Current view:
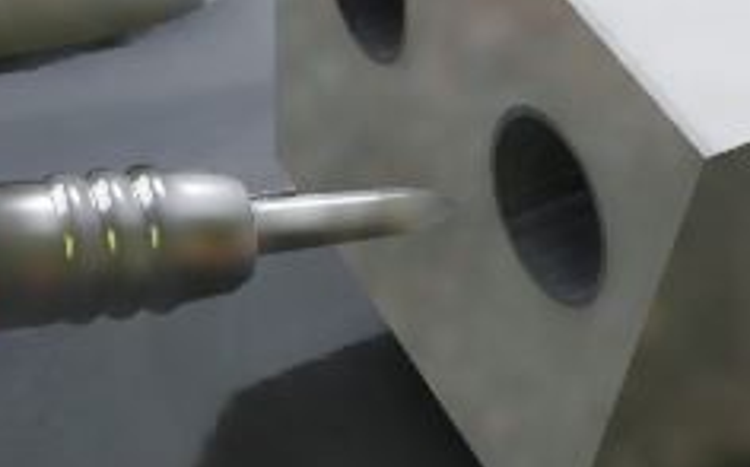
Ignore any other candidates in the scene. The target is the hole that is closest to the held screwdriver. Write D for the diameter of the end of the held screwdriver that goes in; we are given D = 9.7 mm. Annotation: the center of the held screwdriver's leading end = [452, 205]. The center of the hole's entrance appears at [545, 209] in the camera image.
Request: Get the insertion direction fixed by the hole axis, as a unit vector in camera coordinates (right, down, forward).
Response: [0.87, -0.38, 0.33]
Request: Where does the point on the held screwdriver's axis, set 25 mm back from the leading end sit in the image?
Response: [106, 245]
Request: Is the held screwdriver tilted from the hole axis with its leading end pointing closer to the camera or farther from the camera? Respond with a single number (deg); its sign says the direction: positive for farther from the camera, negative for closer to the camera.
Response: +3
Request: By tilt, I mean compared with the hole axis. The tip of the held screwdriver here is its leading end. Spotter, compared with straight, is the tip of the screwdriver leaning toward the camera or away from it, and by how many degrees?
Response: Away from the camera, 3°
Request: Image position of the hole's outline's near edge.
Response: [591, 193]
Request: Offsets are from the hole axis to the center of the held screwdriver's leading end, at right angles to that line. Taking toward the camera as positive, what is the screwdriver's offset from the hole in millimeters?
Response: -2.1 mm
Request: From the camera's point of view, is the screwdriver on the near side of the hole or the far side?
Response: The far side.
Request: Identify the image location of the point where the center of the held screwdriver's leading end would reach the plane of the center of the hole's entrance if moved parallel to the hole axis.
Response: [521, 179]
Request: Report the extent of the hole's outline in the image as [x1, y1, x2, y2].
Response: [495, 114, 601, 299]
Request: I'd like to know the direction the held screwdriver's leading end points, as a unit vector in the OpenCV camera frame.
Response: [0.90, -0.17, 0.39]
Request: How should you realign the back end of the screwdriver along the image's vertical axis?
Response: Tilt it down
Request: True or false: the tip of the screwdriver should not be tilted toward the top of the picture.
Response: False
